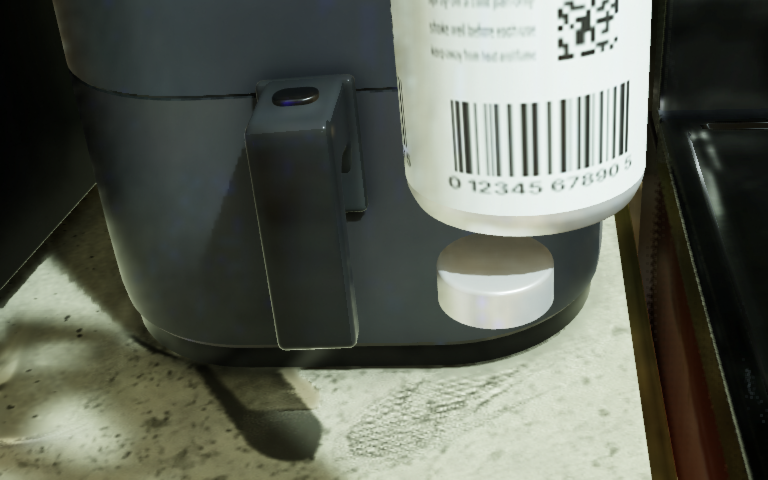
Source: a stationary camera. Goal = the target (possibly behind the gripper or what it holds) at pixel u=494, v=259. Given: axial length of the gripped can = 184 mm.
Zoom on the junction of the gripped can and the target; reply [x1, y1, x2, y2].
[230, 0, 660, 430]
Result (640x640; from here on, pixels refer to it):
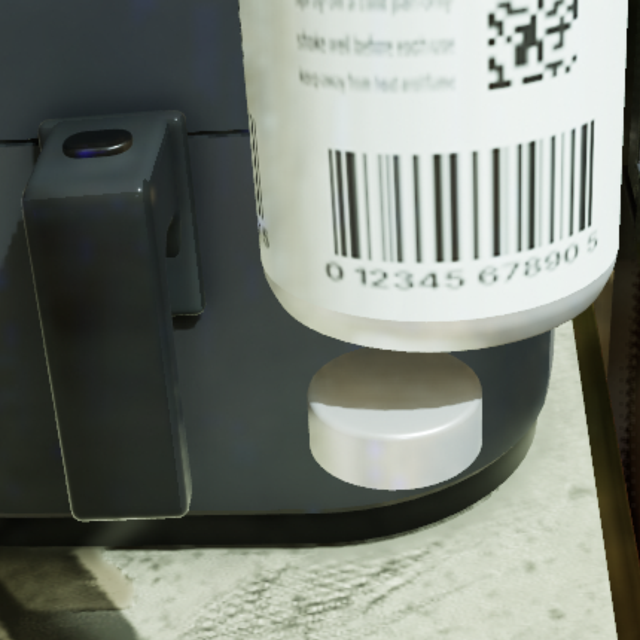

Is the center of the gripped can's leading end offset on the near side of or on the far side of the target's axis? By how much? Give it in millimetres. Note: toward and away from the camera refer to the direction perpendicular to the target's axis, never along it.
Far side, 13.2 mm

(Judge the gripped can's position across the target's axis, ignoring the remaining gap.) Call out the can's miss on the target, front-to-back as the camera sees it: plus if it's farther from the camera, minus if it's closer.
+13.2 mm

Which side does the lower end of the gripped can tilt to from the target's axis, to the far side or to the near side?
Near side

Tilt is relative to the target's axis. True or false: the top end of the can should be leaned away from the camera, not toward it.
False

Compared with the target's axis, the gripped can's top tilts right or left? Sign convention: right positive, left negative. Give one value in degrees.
-1
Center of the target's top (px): (393, 386)
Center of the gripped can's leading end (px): (437, 277)
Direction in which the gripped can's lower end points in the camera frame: [0.09, 0.88, 0.47]
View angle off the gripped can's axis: 65 deg
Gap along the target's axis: 11.2 mm
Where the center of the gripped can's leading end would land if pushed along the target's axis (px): (437, 340)
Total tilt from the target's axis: 3 deg
